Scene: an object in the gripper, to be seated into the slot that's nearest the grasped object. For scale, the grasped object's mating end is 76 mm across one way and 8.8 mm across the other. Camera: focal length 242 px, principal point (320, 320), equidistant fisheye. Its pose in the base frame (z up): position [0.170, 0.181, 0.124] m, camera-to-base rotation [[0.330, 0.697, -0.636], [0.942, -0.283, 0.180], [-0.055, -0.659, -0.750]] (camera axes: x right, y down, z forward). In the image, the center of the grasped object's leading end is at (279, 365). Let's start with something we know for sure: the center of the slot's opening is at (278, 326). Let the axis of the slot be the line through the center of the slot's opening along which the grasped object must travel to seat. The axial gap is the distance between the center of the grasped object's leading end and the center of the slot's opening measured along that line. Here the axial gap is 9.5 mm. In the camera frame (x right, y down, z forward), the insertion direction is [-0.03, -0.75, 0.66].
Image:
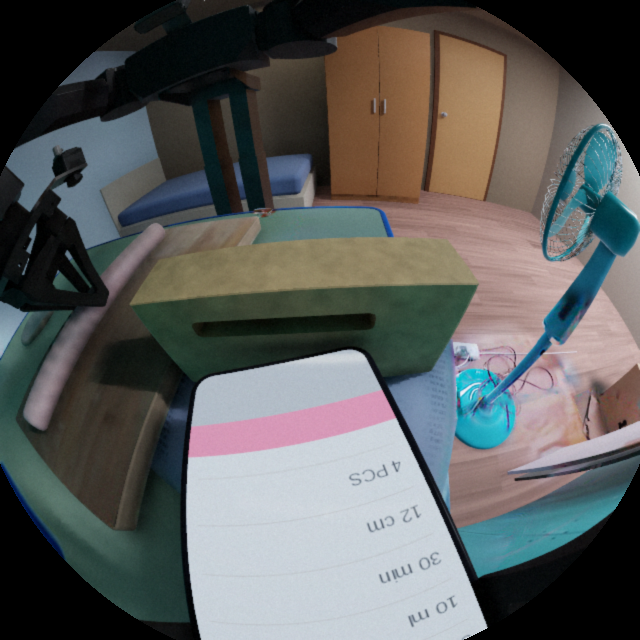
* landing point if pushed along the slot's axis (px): (280, 346)
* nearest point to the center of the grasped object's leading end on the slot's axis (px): (276, 345)

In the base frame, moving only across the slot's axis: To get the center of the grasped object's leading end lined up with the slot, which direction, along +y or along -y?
+y

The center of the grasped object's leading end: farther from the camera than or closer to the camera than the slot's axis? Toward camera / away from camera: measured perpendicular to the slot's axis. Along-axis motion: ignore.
farther

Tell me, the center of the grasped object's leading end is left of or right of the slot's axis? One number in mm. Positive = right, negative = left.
2

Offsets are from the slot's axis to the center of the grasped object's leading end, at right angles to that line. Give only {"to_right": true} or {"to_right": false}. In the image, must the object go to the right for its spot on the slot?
{"to_right": false}

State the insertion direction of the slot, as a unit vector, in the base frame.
[-0.95, 0.31, 0.00]

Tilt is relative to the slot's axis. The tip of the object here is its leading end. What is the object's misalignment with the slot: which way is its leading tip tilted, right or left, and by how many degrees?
Left, 8 degrees

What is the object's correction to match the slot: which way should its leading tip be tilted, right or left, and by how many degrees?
Right, 8 degrees

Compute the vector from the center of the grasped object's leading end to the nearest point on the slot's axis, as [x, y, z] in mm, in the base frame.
[0.5, 1.6, 14.1]

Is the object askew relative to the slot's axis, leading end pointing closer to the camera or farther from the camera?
farther

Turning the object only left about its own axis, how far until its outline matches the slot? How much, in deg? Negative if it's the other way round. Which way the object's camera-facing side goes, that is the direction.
0
